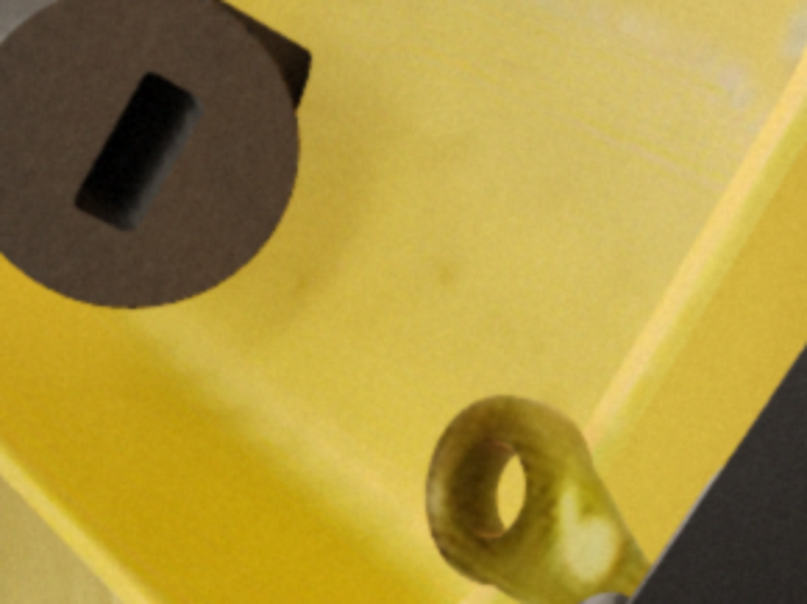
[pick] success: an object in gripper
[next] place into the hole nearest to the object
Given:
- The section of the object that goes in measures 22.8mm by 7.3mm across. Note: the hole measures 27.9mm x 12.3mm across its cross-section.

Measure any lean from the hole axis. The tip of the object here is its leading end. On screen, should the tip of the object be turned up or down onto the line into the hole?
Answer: down
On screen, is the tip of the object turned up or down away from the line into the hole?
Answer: up
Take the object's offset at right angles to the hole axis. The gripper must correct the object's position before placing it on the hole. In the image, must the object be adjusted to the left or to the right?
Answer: To the left
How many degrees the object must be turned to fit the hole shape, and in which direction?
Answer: 8.7° clockwise
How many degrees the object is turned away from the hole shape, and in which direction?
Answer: 8.7° counterclockwise
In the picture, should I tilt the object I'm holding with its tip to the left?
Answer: No
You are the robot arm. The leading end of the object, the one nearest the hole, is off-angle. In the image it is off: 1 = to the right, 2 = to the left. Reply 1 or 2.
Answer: 2
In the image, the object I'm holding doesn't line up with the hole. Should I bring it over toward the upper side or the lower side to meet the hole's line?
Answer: lower
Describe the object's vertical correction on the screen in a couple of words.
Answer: Move it down
